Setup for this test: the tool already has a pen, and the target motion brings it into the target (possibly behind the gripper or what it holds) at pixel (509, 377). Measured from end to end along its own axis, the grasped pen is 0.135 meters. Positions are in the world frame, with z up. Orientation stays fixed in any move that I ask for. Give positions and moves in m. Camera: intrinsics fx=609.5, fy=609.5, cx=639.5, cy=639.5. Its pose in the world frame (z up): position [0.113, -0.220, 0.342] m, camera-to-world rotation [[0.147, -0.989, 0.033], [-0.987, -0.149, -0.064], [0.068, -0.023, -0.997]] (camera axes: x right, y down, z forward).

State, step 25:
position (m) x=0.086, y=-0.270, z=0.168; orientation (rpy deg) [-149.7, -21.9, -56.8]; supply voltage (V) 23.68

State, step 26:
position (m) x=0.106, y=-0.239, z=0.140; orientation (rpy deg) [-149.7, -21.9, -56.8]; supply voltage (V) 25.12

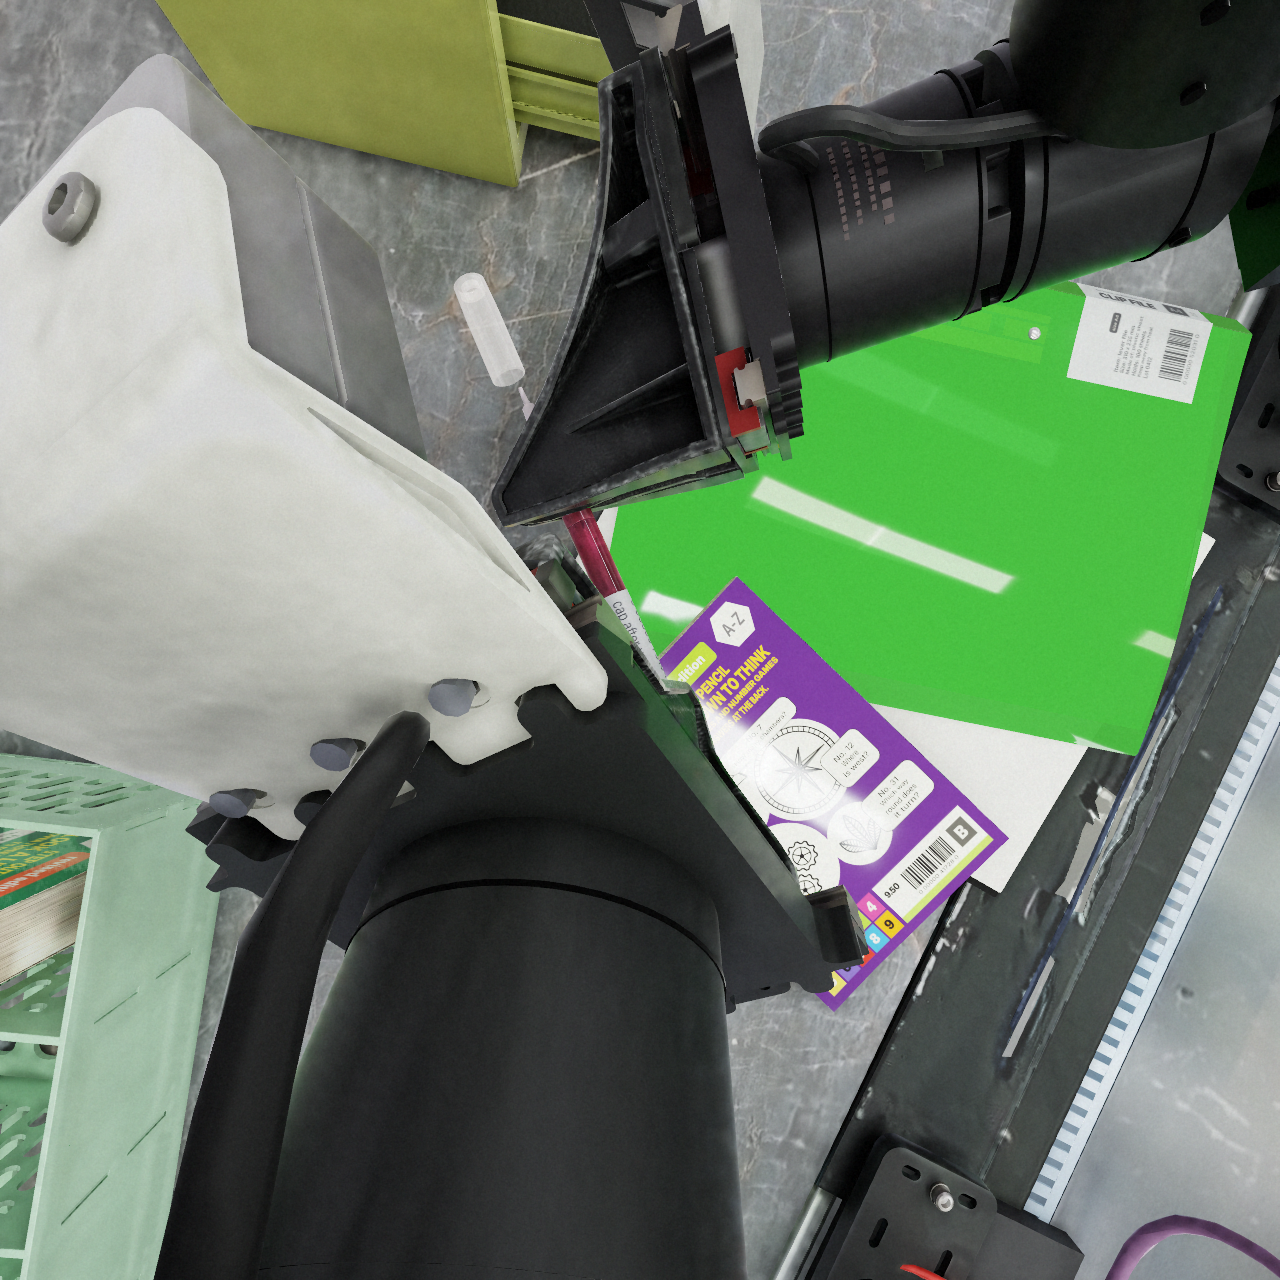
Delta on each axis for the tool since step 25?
x=0.020, y=0.031, z=-0.028

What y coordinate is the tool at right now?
-0.239 m

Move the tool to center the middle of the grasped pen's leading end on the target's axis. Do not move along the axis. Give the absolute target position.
x=0.105, y=-0.237, z=0.141
